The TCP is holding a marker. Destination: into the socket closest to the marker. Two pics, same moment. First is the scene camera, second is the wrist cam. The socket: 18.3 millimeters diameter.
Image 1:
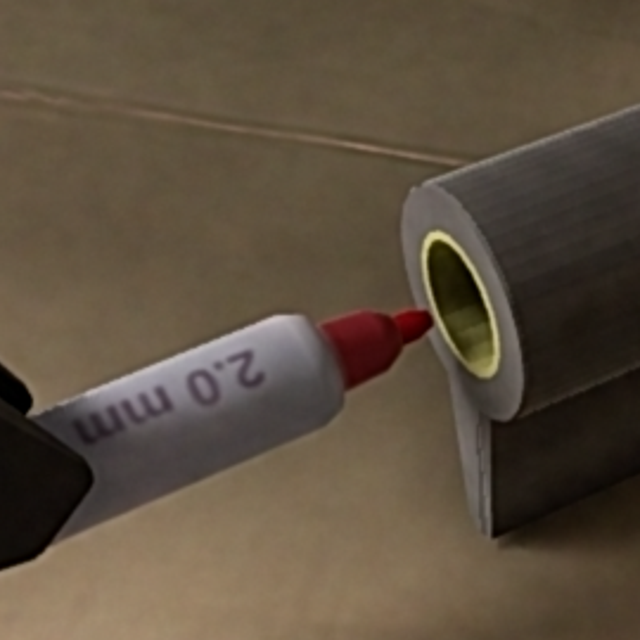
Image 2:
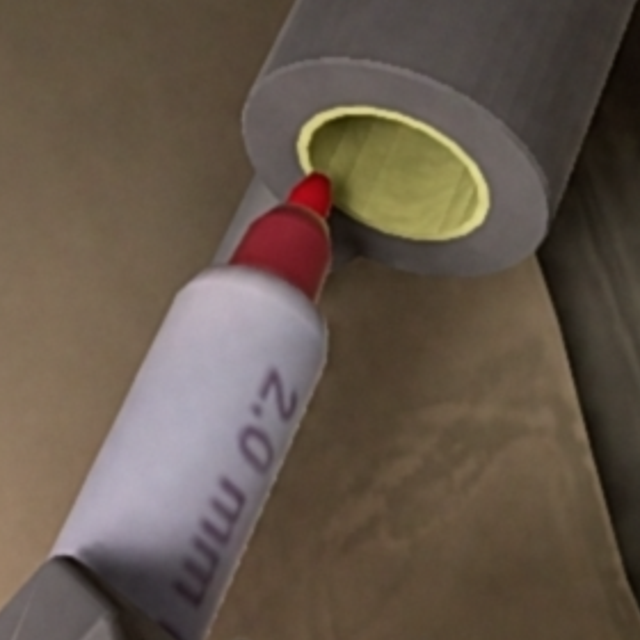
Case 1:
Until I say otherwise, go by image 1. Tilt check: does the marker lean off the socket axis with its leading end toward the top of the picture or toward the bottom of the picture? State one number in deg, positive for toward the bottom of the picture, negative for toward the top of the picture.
-1
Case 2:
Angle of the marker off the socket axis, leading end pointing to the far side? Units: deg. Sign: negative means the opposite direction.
-1
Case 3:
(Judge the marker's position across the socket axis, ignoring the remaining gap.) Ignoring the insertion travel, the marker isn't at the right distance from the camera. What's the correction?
Bring it closer to the camera.
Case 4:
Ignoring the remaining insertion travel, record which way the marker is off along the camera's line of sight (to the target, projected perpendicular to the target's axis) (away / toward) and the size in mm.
Away, 7.2 mm
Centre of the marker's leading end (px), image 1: (432, 316)
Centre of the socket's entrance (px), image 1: (459, 305)
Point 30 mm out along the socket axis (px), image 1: (251, 387)
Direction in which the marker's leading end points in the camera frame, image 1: [0.86, -0.39, 0.34]
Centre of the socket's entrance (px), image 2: (392, 175)
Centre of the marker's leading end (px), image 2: (321, 176)
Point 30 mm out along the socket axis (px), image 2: (287, 414)
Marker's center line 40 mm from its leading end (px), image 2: (170, 505)
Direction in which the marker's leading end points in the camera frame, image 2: [0.39, -0.73, 0.56]
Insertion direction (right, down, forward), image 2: [0.39, -0.72, 0.58]
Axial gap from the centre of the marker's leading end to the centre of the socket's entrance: 1.6 mm
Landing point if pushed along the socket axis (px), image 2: (326, 165)
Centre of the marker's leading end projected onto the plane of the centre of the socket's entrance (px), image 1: (442, 312)
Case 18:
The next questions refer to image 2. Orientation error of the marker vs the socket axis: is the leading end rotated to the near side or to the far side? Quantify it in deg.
Near side, 1°
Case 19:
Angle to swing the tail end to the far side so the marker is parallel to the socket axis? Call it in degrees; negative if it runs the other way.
-1
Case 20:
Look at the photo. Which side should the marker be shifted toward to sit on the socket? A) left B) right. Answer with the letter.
B
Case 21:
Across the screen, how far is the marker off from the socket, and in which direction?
6.5 mm to the left
